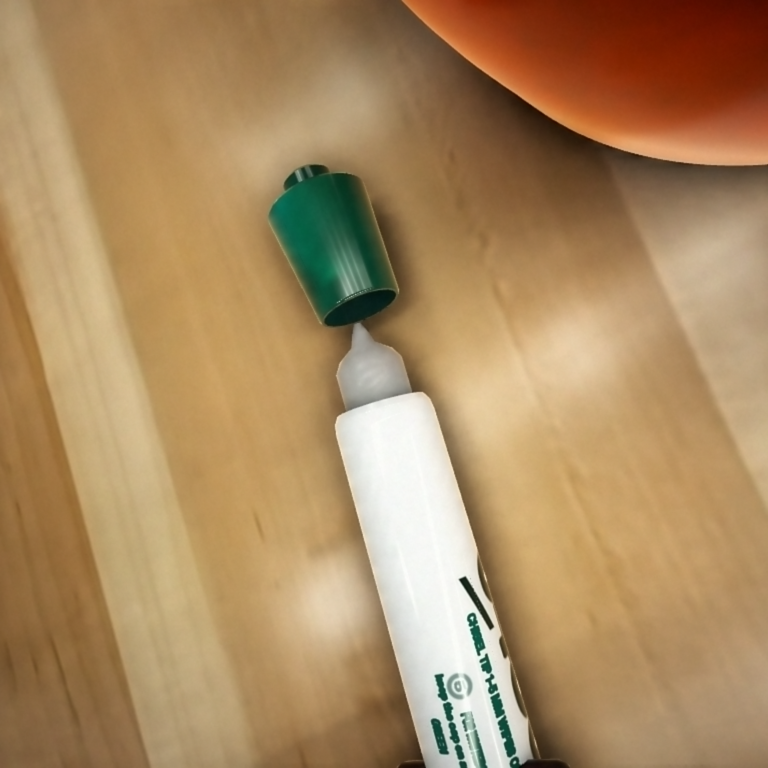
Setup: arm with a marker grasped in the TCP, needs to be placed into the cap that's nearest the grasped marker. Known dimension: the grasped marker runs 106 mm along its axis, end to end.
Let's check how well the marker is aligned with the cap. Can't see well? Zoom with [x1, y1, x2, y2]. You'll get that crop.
[240, 270, 560, 590]
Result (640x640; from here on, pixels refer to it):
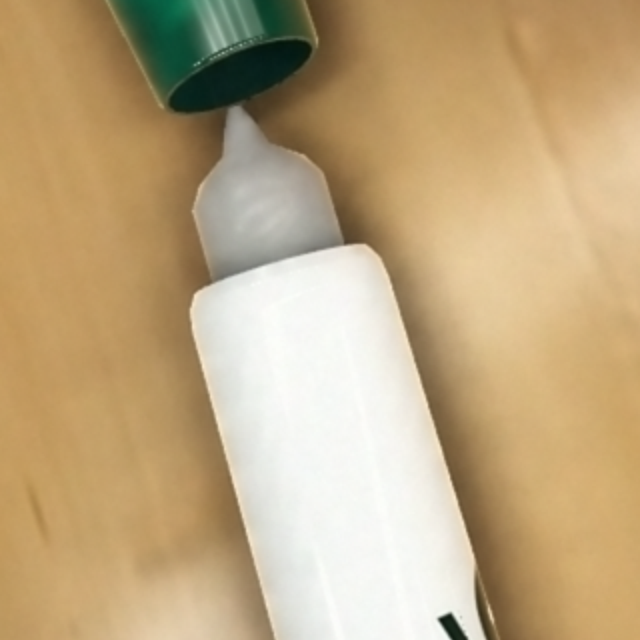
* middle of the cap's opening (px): (240, 77)
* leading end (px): (234, 107)
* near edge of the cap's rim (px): (231, 53)
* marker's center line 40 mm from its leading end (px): (364, 559)
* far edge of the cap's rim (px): (249, 98)
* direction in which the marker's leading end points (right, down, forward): [-0.28, -0.95, 0.14]
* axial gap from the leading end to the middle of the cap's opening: 3 mm
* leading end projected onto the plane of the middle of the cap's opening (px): (221, 77)
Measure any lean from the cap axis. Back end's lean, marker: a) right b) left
b
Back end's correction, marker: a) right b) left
a
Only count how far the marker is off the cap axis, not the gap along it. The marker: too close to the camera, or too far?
Too close
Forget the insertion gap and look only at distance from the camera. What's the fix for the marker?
Move it away from the camera.
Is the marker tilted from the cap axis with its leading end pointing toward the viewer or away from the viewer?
toward
